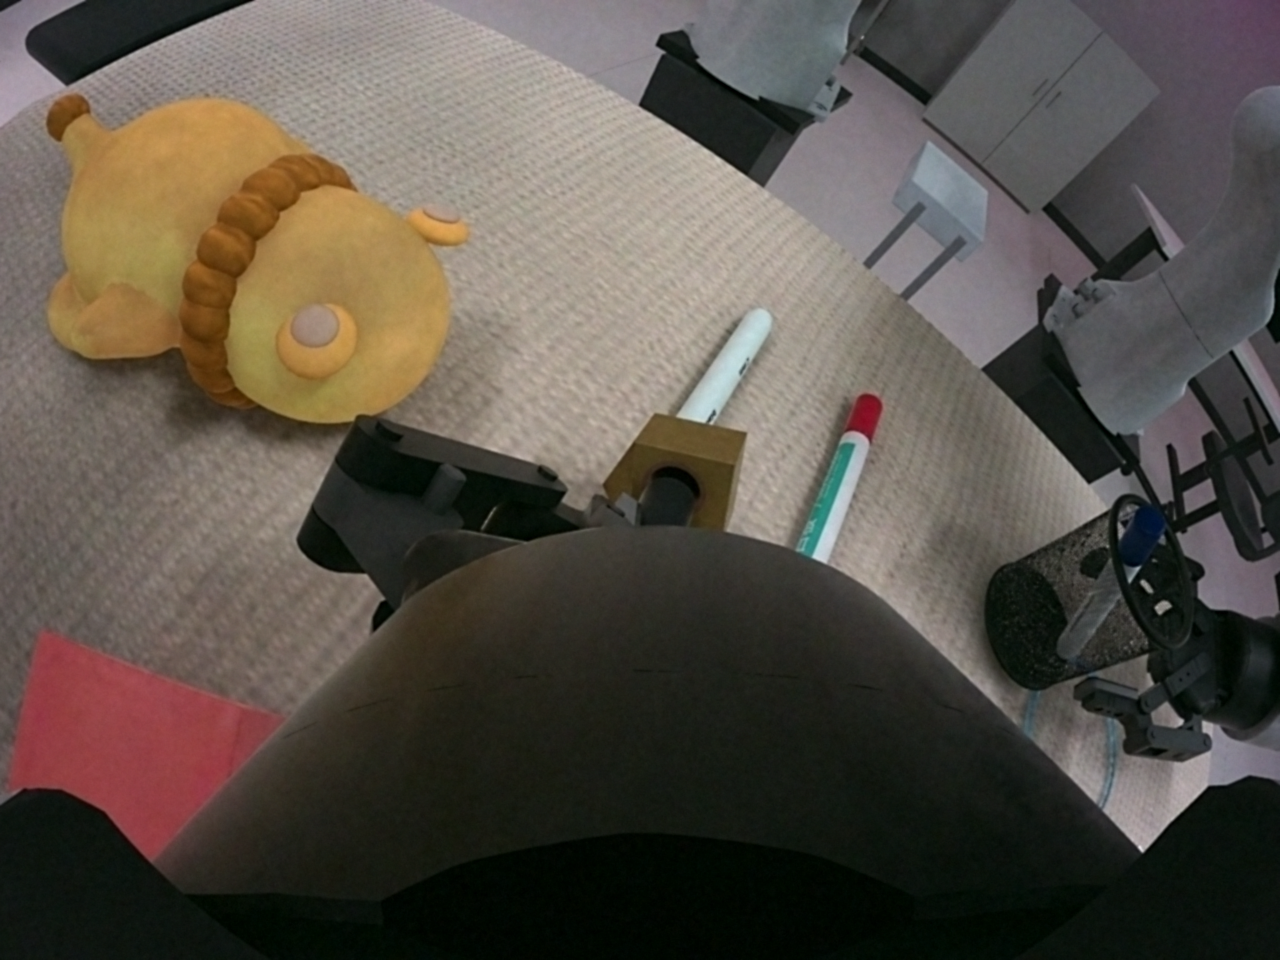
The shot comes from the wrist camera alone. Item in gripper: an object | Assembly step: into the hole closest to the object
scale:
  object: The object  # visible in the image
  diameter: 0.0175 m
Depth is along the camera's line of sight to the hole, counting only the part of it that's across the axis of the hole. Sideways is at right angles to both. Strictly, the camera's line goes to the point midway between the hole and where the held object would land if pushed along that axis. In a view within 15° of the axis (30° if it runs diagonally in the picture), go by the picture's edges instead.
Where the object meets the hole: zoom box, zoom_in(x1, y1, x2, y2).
zoom_in(630, 450, 730, 550)
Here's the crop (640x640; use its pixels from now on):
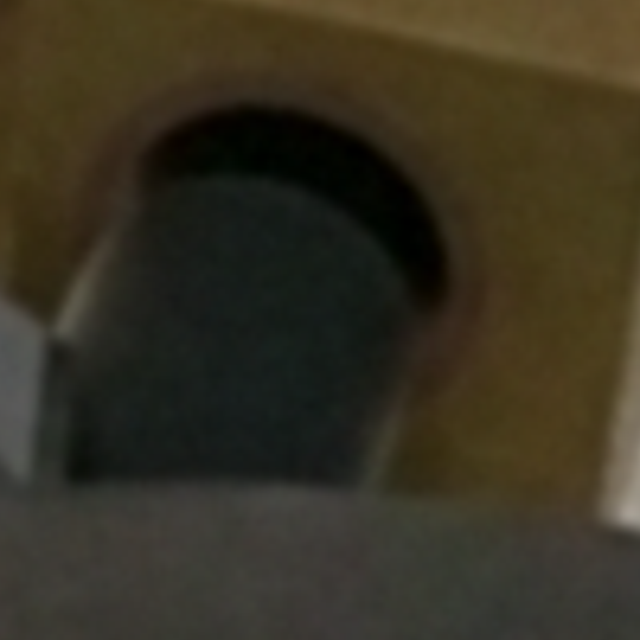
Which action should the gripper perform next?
Swing the object's back end 3 degrees left, pivoting on its leading end. Then slide it straight in.
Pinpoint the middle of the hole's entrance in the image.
(279, 258)
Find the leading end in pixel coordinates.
(253, 314)
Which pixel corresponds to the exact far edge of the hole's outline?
(214, 382)
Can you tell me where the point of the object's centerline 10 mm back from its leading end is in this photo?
(209, 421)
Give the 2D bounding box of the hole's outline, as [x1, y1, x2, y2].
[111, 105, 450, 405]
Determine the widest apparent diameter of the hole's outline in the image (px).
350
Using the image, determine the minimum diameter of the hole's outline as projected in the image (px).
284
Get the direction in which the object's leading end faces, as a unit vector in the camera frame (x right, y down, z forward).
[0.26, -0.50, 0.83]
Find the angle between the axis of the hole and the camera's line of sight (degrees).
36
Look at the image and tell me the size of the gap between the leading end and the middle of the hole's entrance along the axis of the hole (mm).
5
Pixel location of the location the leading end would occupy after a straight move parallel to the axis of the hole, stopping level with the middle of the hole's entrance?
(279, 263)
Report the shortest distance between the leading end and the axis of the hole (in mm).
0
